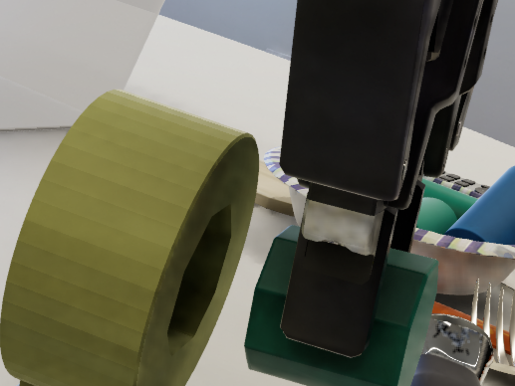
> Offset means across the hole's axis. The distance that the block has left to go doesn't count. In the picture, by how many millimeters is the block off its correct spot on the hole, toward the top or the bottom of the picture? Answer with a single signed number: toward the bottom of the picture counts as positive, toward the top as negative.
-2 mm
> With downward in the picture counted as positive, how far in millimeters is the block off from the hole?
-2 mm
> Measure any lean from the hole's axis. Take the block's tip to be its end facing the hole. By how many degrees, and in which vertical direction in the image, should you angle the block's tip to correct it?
5° up
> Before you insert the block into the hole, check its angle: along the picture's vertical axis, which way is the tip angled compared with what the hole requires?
Down
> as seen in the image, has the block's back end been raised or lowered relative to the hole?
it's been raised.
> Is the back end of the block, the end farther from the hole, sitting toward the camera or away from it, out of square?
Toward the camera
